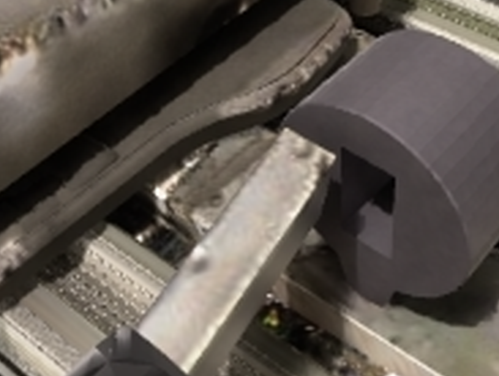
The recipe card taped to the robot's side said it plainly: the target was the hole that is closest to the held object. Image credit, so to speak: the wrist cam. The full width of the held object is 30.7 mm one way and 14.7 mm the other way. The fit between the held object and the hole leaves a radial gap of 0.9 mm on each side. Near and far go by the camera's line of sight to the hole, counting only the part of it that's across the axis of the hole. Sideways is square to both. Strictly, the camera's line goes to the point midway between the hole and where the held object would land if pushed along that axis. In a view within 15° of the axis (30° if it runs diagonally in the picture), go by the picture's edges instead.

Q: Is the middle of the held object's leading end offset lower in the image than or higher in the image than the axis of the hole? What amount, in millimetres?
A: 16.7 mm higher

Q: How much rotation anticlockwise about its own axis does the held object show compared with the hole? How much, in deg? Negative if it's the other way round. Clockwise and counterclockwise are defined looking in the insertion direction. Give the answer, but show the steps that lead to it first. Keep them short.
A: Across its leading end, its midline runs from x=279, y=159 to x=328, y=187
Matched to the hole, that would run from x=279, y=162 to x=329, y=183
So it's rolled about 14° clockwise
Final answer: -14

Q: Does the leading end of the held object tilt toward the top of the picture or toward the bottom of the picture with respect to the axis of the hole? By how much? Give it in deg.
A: 11° up

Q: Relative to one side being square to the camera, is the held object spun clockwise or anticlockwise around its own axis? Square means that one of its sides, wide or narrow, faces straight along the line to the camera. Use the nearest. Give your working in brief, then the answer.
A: Across its leading end, its midline runs from x=279, y=159 to x=328, y=187
Square to the camera, that would run from x=280, y=156 to x=327, y=190
So it's rolled about 11° anticlockwise
Final answer: anticlockwise
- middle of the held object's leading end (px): x=303, y=173
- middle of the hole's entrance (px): x=366, y=204
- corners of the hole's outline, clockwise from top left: x=341, y=145, x=395, y=177, x=390, y=259, x=341, y=228
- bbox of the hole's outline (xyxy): [341, 145, 395, 259]
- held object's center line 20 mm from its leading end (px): x=261, y=233
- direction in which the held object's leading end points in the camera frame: [0.49, -0.64, 0.59]
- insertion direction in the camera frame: [0.62, -0.52, 0.59]
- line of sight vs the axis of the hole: 59°
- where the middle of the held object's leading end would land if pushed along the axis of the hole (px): x=320, y=157
